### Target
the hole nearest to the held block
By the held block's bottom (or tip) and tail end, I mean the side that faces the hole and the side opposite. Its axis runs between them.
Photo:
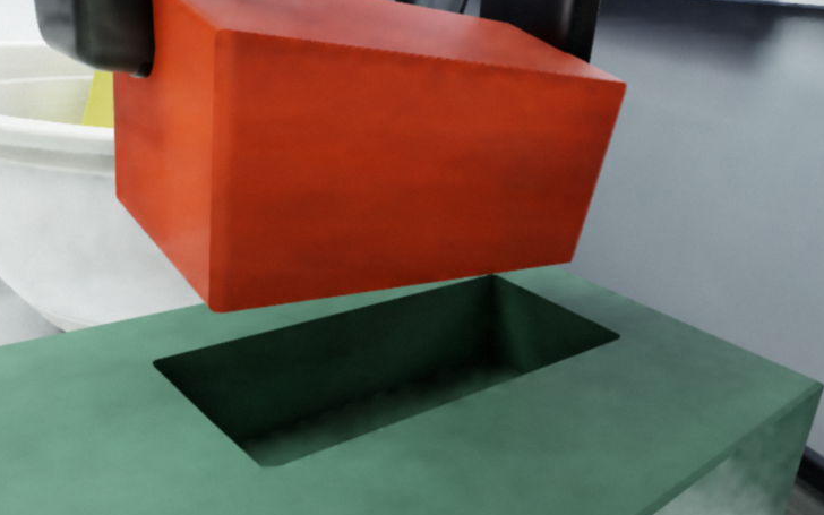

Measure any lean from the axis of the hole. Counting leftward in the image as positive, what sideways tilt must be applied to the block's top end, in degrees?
9.2°
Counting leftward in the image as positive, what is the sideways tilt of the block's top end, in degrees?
-9.2°
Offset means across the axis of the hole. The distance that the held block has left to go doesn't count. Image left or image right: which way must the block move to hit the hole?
Image right
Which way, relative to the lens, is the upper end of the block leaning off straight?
Toward the lens
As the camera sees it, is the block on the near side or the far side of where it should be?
the far side
